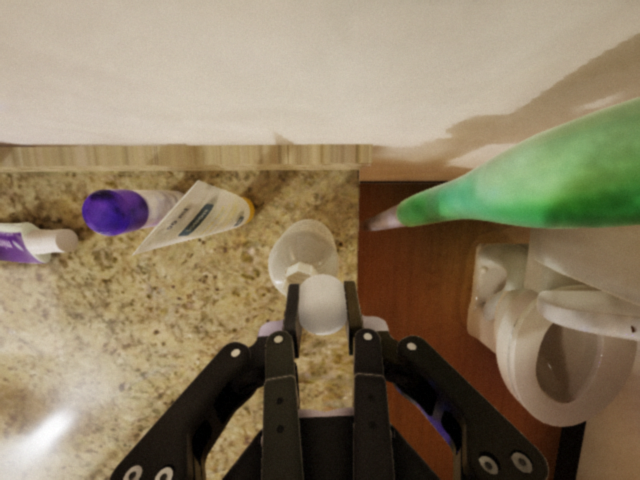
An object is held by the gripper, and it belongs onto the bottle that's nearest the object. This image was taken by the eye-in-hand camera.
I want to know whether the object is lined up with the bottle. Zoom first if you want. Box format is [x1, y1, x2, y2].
[250, 220, 400, 370]
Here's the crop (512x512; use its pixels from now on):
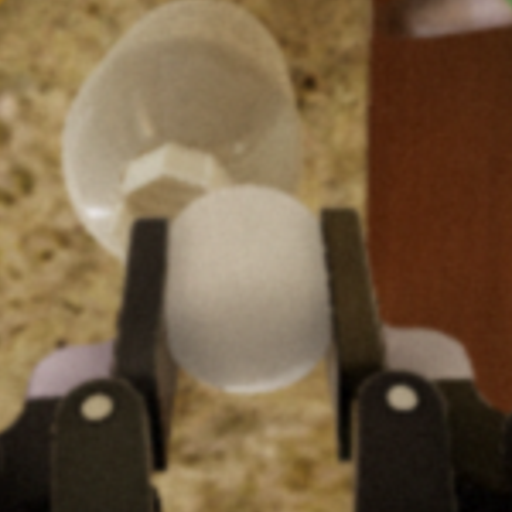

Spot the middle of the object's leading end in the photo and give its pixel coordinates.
[246, 251]

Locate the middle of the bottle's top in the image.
[169, 228]

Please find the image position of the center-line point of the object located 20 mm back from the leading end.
[248, 329]

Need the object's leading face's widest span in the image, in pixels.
161 px

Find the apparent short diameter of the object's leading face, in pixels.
129 px

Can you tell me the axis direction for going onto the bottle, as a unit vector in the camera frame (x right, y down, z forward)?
[0.00, -0.17, 0.99]

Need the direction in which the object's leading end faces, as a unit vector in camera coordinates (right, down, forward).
[-0.01, -0.45, 0.89]

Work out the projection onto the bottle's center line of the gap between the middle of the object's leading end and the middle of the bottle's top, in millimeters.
6 mm

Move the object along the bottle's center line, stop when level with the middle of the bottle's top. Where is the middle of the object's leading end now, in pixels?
[246, 239]

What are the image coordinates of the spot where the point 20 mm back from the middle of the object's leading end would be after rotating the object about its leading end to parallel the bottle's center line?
[248, 297]

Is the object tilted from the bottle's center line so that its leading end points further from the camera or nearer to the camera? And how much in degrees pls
Nearer, 17°

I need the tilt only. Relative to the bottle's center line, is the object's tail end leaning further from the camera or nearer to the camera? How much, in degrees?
Further, 17°

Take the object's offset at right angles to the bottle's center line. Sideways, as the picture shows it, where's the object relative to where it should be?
Too far right

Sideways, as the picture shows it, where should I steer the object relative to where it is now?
Further left

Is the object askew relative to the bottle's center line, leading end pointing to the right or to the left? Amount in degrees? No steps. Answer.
Left, 2°
